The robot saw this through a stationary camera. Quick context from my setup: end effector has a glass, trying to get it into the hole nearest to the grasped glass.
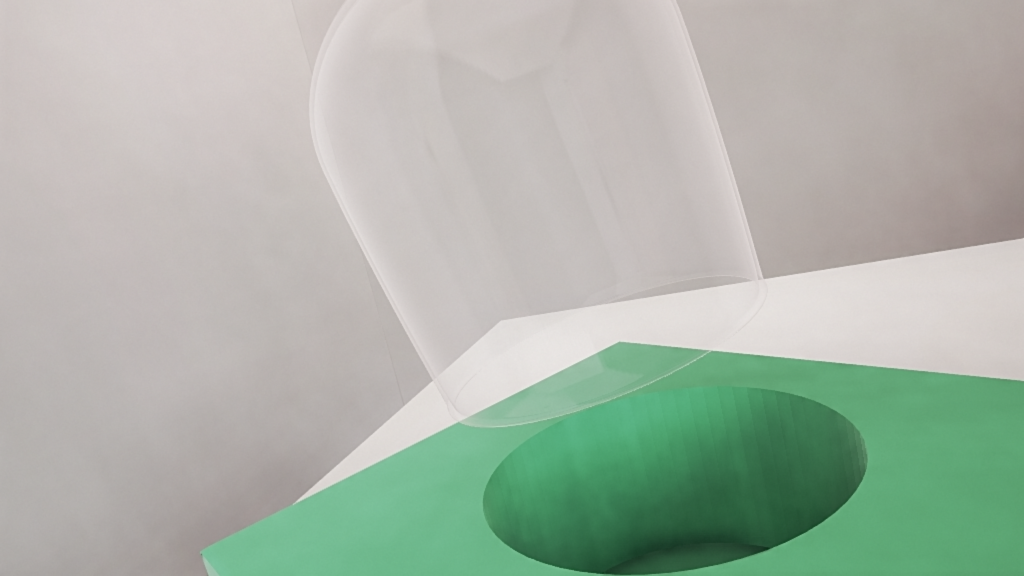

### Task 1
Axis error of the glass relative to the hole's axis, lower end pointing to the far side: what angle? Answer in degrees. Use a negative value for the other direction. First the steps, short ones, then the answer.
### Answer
If it were straight, the glass would be seen about 73° from end-on
It's seen about 75° from end-on
Its tail end leans 75 - 73 = 2° to the far side, so its lower end points to the near side
Answer: -2

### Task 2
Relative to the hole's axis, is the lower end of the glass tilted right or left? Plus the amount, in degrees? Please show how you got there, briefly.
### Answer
Lower end at [602, 344]
50 mm back along its center line: [481, 51]
If it were straight, that would be at [531, 32]
The difference has a component of 53.9 px left
At about 6.58 px/mm, that's 53.9 / 6.58 = 8.2 mm
Its tail end leans asin(8.2 / 50) = 9° that way, so its lower end points right
Answer: Right, 9°

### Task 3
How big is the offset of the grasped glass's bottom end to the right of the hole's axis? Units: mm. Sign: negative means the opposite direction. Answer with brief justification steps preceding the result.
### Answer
Lower end at [602, 344], hole at [662, 459]
Gap along the axis ≈ 18.5 mm
Pushed straight in, it lands at [625, 447]
Its miss has a component of 33.6 px left
Scale that way ≈ 6.18 px/mm
Offset = 33.6 / 6.18 = 5.4 mm
Answer: -5.4

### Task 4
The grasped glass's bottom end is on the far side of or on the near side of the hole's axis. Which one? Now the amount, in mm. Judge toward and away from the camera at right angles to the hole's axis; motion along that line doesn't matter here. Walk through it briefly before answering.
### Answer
Lower end at [602, 344], hole at [662, 459]
Gap along the axis ≈ 18.5 mm
Pushed straight in, it lands at [625, 447]
Its miss has a component of 18.8 px to the far side
Scale that way ≈ 2.73 px/mm
Offset = 18.8 / 2.73 = 6.9 mm
Answer: Far side, 6.9 mm
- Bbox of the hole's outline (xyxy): [483, 386, 866, 574]
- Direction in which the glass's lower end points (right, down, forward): [0.39, 0.91, 0.14]
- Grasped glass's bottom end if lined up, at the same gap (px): [638, 349]
